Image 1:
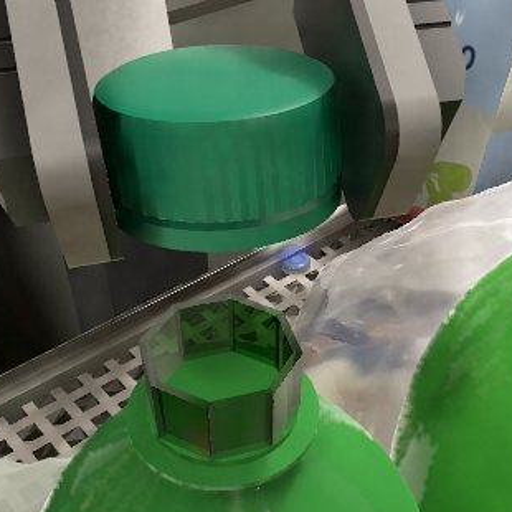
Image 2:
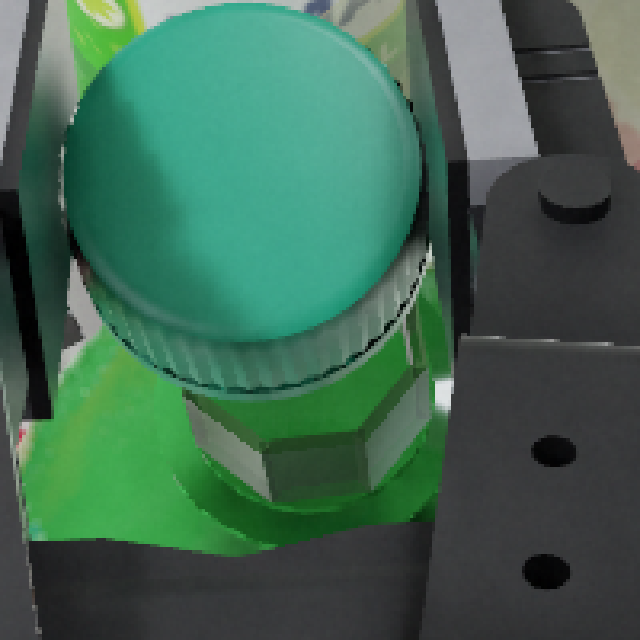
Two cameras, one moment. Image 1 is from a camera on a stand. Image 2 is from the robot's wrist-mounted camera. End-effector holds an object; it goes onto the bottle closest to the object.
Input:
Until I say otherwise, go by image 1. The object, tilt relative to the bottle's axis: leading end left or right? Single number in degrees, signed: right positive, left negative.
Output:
3

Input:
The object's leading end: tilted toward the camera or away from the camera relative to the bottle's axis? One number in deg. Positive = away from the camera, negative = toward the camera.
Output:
-9

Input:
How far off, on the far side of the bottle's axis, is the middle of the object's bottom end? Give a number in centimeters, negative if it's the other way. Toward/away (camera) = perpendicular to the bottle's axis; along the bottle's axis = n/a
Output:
0.24
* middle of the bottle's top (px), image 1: (221, 347)
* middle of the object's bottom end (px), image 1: (226, 196)
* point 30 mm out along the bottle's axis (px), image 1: (212, 185)
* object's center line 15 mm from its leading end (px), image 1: (216, 85)
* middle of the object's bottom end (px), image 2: (252, 226)
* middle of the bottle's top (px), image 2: (298, 333)
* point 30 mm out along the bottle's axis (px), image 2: (272, 185)
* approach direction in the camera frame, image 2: [0.14, 0.58, 0.80]
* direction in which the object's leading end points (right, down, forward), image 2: [0.11, 0.44, 0.89]
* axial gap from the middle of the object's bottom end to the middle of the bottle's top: 2.66 cm
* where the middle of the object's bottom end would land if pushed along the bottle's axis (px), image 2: (276, 354)
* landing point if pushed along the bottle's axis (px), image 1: (232, 336)

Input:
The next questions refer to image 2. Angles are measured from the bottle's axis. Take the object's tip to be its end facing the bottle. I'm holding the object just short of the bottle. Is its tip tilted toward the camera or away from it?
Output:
Away from the camera.

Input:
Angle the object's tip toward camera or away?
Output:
toward
